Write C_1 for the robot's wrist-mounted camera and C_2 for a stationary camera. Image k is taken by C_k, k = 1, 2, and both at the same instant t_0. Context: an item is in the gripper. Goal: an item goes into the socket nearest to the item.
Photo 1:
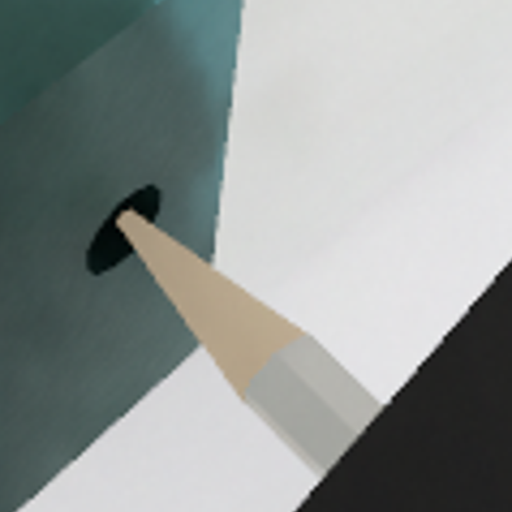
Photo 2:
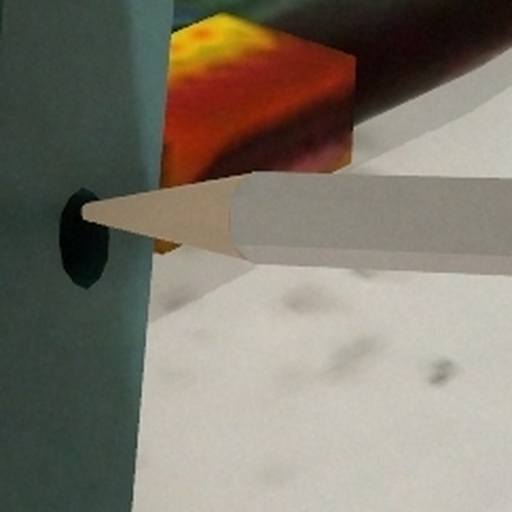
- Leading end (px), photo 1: (124, 216)
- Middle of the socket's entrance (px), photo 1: (124, 230)
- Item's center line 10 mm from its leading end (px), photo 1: (233, 325)
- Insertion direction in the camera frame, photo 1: [-0.79, -0.59, 0.17]
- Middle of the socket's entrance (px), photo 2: (84, 238)
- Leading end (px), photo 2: (86, 211)
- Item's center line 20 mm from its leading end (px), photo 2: (328, 220)
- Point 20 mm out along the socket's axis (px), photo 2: (343, 237)
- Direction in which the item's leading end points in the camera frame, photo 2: [-0.83, -0.08, 0.55]
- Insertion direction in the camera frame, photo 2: [-0.89, -0.04, 0.46]
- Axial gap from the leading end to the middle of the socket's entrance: 0.2 mm
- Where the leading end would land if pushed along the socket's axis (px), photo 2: (84, 211)
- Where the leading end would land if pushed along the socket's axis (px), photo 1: (122, 215)

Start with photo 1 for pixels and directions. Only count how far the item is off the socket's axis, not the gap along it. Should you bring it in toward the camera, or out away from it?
Out away from it

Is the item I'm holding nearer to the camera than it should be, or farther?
It's nearer than it should be.

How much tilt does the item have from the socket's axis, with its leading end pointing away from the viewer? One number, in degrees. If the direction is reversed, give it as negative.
0

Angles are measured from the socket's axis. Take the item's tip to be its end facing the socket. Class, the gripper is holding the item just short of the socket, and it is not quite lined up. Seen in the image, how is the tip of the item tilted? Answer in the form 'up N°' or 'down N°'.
up 7°

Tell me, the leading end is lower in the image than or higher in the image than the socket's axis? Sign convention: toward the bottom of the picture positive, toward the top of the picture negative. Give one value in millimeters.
-0.7

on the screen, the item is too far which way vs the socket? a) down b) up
b

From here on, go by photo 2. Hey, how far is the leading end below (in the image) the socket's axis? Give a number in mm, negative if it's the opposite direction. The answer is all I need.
-1.8

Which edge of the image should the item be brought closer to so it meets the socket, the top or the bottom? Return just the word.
bottom
